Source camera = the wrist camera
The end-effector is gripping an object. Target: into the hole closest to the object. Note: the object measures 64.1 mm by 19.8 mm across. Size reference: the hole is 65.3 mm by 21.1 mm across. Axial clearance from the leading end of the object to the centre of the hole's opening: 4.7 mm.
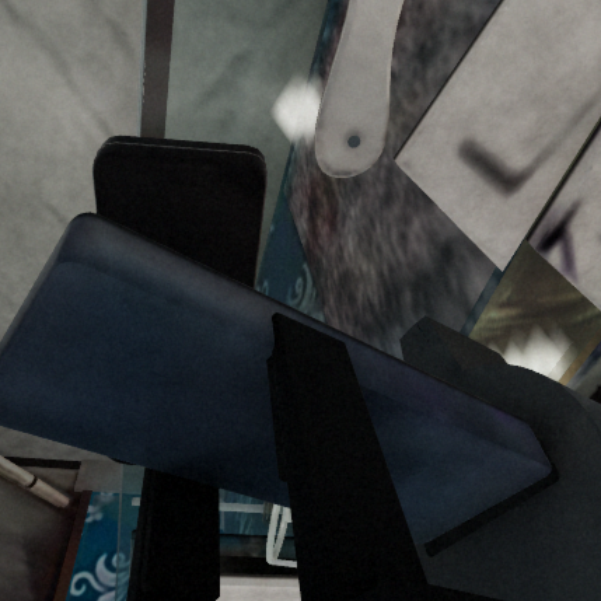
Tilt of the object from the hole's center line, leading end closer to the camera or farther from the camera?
farther
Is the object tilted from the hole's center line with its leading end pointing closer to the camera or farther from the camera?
farther
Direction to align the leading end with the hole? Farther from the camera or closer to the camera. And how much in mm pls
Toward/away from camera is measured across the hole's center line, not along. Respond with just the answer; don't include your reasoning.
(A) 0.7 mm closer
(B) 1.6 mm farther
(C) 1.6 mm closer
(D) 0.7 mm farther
B
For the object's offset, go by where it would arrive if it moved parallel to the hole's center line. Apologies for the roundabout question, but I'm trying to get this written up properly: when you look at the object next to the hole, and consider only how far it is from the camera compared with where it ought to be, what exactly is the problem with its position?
It's too close to the camera
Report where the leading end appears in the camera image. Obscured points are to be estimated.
[474, 486]
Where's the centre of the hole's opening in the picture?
[478, 494]
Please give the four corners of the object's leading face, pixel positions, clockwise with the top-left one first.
[409, 496], [527, 422], [555, 473], [424, 546]
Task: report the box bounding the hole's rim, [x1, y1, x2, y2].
[413, 424, 562, 559]
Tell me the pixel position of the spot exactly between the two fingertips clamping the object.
[238, 401]
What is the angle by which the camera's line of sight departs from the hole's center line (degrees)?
41 degrees
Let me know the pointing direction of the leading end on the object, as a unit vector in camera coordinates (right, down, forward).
[0.81, 0.43, 0.39]
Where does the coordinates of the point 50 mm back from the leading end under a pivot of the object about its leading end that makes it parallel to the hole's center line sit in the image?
[372, 448]
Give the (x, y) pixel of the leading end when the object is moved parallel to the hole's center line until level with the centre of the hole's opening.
[483, 489]
